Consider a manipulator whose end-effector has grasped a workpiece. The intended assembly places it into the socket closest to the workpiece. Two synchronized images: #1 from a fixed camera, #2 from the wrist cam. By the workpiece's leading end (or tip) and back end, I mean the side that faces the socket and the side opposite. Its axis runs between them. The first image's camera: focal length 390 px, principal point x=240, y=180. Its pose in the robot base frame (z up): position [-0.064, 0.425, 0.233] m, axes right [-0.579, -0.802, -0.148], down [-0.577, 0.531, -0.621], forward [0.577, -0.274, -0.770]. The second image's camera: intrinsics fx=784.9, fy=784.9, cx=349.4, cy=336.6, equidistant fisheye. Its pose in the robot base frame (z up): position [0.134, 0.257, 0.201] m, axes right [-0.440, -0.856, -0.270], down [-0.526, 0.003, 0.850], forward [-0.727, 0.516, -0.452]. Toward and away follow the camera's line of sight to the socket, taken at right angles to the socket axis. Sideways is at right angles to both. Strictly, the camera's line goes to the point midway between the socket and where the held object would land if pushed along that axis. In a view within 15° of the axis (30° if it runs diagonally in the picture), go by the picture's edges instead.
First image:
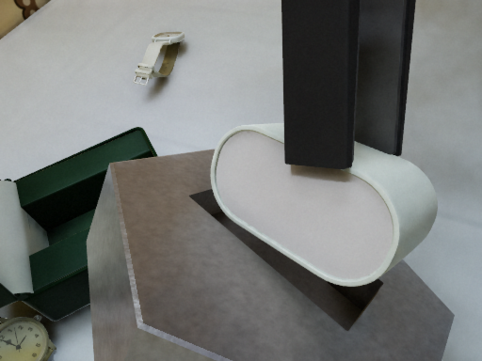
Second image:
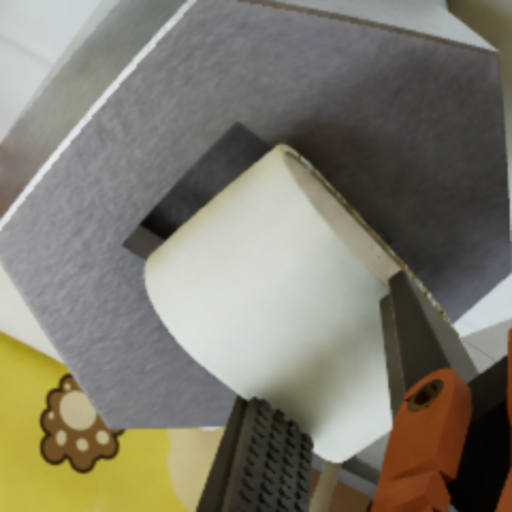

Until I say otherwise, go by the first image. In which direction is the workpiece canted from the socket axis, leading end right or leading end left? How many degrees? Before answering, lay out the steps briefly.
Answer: Leading end at x=303, y=235
20 mm back along its center line: x=319, y=190
If it were straight, that would be at x=328, y=195
The difference has a component of 10.1 px left
At about 2.69 px/mm, that's 10.1 / 2.69 = 3.8 mm
Its back end leans asin(3.8 / 20) = 11° that way, so its leading end points right
=> Right, 11°
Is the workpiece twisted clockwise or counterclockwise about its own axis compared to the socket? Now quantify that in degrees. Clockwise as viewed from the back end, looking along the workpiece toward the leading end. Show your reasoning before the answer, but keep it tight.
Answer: Across its leading end, its midline runs from x=254, y=206 to x=363, y=270
Matched to the socket, that would run from x=251, y=207 to x=365, y=268
So it's rolled about 5° clockwise
=> Clockwise, 5°
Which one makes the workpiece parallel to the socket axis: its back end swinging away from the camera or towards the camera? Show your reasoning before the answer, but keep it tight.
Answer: If it were straight, the workpiece would be seen about 62° from end-on
It's seen about 65° from end-on
Its back end leans 65 - 62 = 3° away from the camera, so its leading end points towards the camera
=> Towards
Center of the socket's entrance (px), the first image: x=287, y=239
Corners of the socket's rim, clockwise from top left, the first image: x=187, y=195, x=247, y=179, x=384, y=283, x=348, y=332
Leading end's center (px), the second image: x=305, y=271
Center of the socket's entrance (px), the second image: x=283, y=256
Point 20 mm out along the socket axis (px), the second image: x=305, y=303
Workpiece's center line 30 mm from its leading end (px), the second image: x=324, y=337
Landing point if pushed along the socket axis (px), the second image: x=299, y=259
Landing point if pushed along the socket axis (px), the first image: x=297, y=245
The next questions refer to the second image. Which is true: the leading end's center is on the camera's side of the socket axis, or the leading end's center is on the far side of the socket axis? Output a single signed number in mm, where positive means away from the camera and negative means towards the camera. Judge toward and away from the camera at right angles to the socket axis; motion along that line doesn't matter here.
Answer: 3.4
